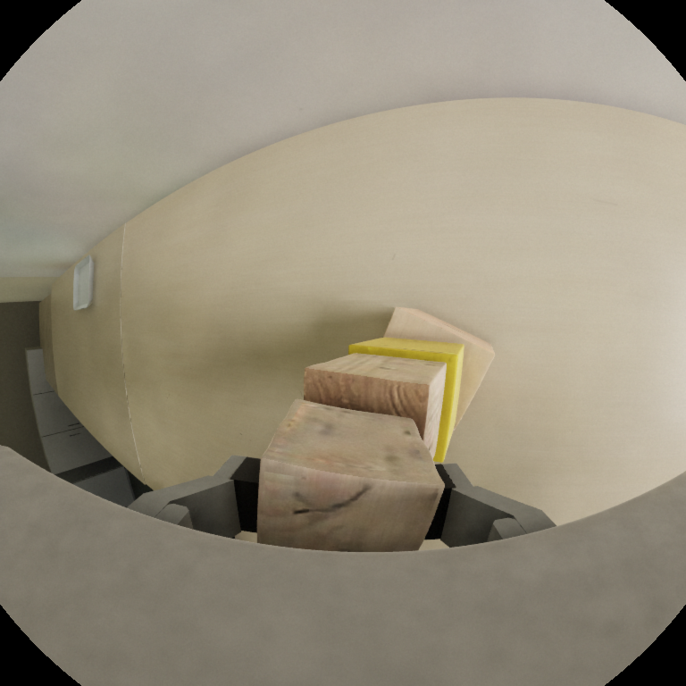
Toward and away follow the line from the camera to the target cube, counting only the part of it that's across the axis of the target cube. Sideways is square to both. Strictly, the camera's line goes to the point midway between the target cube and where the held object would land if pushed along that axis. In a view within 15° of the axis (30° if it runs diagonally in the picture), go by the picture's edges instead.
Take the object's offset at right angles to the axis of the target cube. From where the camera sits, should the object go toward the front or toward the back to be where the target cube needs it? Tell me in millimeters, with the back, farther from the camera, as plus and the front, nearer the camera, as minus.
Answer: -3 mm

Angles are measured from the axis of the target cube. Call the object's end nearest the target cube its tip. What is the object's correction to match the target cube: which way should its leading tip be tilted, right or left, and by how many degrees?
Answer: Right, 20 degrees

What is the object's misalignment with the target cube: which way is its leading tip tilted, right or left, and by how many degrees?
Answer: Left, 20 degrees

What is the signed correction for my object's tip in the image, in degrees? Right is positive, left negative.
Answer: 20°

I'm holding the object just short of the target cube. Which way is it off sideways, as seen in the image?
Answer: Right.

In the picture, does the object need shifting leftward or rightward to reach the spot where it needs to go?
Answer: It needs shifting leftward.

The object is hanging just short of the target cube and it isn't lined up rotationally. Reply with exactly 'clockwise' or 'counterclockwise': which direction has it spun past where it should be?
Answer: clockwise

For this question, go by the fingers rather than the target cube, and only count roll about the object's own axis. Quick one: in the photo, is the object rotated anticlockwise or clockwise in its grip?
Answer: It's rotated clockwise in its grip.
